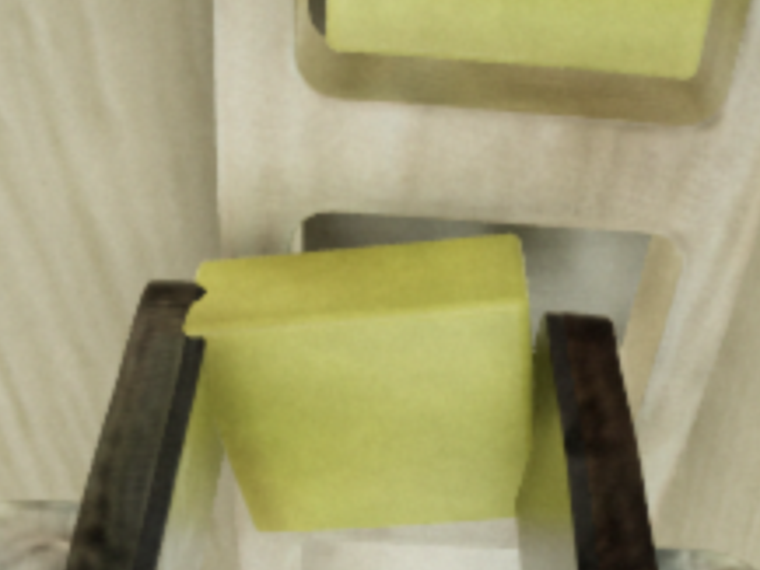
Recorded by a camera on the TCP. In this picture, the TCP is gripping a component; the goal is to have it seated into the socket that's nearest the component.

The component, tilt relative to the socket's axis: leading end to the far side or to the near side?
Near side
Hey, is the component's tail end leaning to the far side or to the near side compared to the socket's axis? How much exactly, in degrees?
Far side, 3 deg
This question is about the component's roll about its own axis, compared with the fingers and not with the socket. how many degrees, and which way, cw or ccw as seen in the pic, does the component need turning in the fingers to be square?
12° cw
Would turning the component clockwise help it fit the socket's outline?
Yes.
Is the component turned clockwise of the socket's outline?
No.
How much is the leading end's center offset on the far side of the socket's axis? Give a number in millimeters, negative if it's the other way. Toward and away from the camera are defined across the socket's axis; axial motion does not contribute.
-2.8
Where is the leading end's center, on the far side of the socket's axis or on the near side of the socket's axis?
Near side
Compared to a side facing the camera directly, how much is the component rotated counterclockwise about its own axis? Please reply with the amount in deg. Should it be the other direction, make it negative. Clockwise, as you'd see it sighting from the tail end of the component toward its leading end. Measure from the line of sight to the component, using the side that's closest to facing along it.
10
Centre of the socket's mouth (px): [473, 371]
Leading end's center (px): [377, 360]
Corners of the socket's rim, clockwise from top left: [291, 209], [693, 236], [612, 493], [289, 477]
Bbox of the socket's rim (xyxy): [289, 209, 693, 493]
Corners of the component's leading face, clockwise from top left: [196, 256], [519, 227], [532, 444], [264, 463]
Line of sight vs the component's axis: 45 deg
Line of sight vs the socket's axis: 43 deg
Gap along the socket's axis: 1.0 mm
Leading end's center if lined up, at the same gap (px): [474, 377]
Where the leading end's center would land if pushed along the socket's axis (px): [378, 353]
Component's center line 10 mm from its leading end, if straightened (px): [374, 428]
